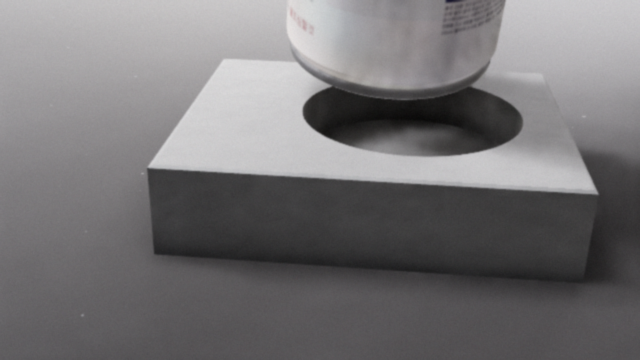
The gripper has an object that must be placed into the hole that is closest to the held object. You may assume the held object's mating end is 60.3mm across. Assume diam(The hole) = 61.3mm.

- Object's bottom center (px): (389, 48)
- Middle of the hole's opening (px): (411, 112)
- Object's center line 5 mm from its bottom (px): (391, 32)
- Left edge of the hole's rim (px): (303, 106)
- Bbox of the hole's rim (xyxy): [303, 77, 522, 156]
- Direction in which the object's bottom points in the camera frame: [-0.04, 0.80, 0.60]
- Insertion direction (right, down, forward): [-0.02, 0.90, 0.43]
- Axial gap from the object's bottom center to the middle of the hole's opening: 13 mm
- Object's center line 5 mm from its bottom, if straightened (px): (390, 31)
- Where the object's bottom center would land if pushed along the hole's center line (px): (387, 92)
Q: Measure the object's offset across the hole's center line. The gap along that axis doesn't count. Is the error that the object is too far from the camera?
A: Yes
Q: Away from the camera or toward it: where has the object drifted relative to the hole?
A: Away from it
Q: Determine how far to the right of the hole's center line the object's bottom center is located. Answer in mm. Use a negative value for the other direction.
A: -7
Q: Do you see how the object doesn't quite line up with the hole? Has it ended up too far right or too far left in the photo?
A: It's ended up too far left.
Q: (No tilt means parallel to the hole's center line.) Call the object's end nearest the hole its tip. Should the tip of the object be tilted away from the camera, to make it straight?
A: No
